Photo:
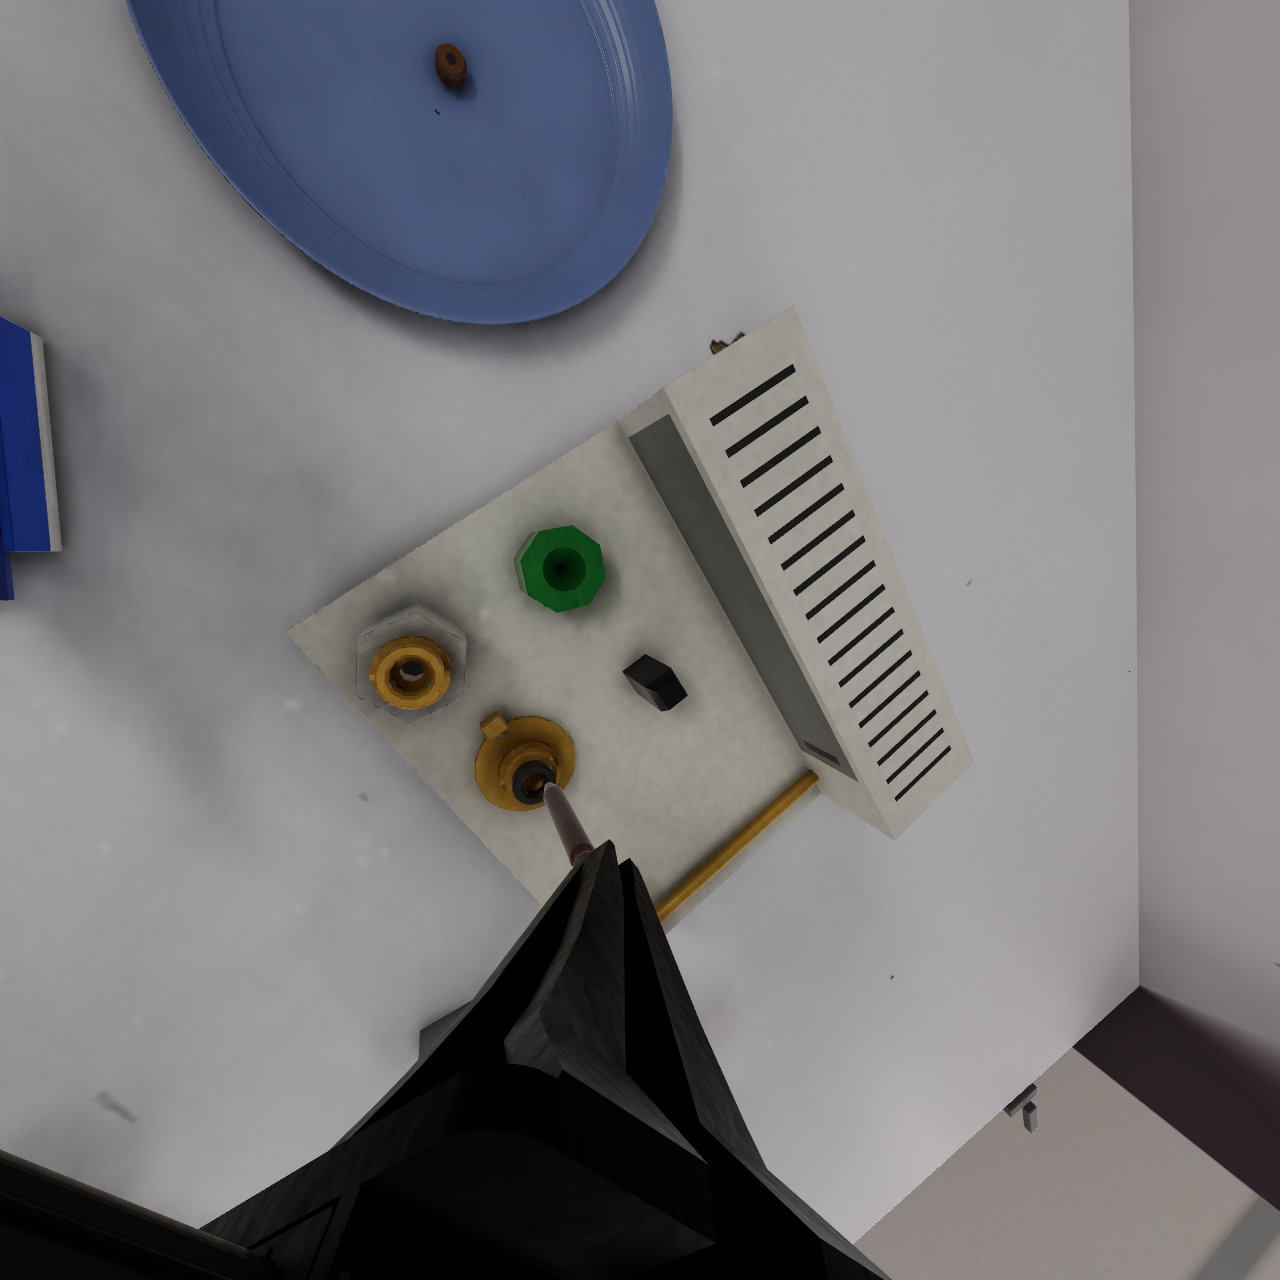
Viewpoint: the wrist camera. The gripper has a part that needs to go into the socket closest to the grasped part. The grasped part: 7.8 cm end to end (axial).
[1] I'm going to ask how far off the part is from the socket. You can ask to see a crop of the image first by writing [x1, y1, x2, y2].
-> [490, 730, 600, 840]
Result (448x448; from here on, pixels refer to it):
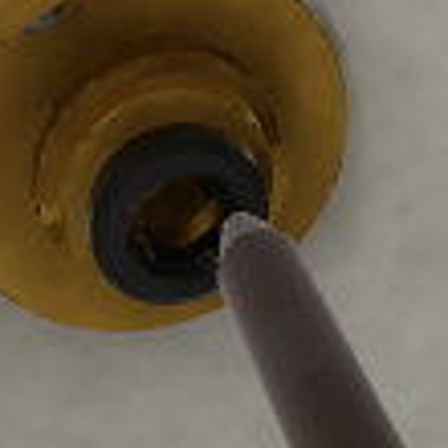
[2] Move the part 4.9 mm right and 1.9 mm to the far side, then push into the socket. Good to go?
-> No. That move goes the wrong way. Tilt the part's tail end 5° to the far side, pivoting on its leading end. Move the part 4.9 mm left and 1.9 mm to the far side. Then slide it straight in.
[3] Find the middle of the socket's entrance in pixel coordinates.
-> (183, 226)
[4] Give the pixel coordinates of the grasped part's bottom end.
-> (240, 228)
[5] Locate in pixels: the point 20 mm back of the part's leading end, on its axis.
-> (278, 308)
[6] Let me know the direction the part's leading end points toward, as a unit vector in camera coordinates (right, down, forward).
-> [-0.34, -0.08, 0.94]
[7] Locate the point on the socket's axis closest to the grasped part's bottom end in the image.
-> (199, 267)
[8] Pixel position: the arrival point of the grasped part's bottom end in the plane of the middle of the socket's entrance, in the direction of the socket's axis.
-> (222, 189)
